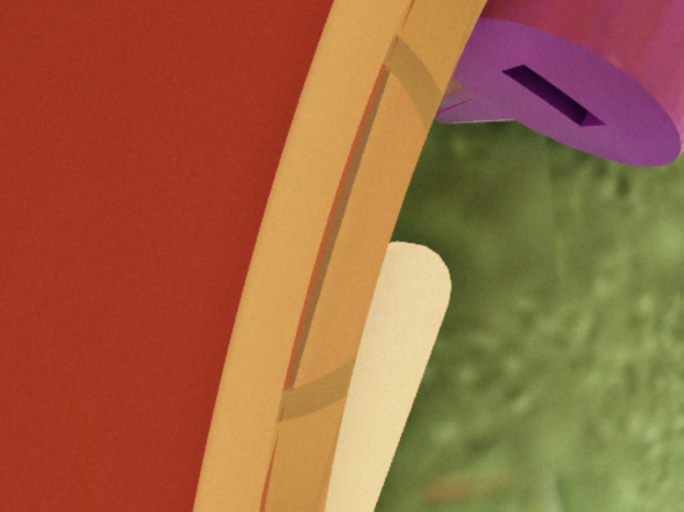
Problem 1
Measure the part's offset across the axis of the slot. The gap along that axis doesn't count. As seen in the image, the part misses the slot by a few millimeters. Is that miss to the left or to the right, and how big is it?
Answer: To the left, 4 mm

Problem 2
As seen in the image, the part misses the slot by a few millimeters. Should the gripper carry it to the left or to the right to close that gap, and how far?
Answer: To the right, 4 mm

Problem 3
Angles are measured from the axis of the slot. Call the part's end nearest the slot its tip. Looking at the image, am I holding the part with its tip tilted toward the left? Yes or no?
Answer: Yes
